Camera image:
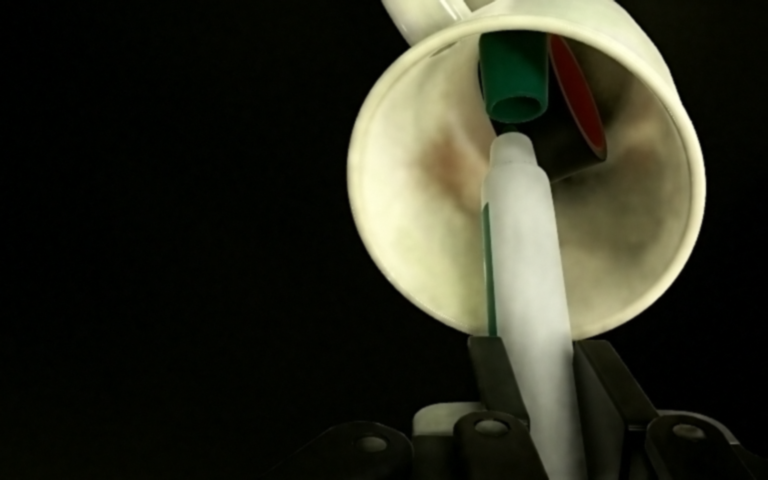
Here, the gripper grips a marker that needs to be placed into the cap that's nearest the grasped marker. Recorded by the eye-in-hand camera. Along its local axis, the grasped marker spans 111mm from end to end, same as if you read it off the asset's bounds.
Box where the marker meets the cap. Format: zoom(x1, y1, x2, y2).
zoom(390, 80, 620, 310)
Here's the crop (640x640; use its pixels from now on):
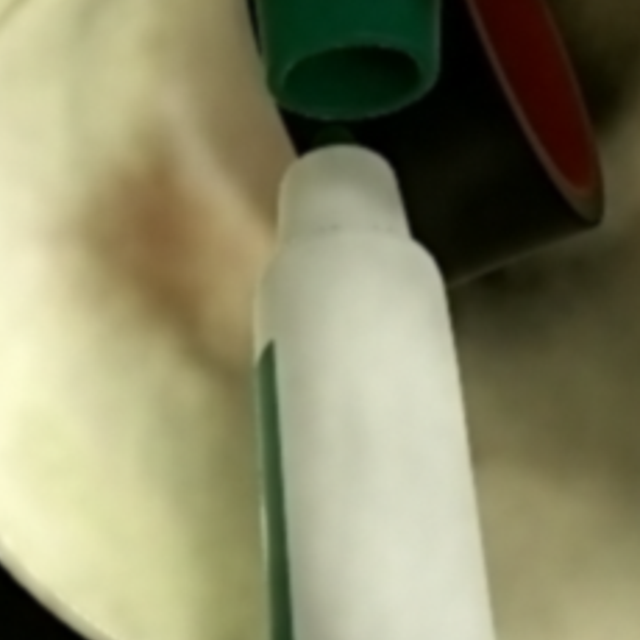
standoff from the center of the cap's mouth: 3.8 mm

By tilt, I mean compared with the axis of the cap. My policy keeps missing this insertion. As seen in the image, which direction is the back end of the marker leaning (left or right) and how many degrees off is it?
Right, 3 degrees

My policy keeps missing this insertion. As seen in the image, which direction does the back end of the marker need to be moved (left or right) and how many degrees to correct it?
Left, 3 degrees
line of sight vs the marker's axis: 42 degrees

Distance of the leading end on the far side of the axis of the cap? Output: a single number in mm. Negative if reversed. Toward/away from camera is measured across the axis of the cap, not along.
3.9

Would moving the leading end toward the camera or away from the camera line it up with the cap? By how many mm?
toward, 3.9 mm
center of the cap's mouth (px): (352, 81)

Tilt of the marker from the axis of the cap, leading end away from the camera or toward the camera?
away

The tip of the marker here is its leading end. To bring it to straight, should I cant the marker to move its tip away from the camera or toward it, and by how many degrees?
Tip toward the camera, 19°
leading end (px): (332, 135)
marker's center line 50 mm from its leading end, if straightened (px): (342, 626)
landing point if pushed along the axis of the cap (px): (332, 101)
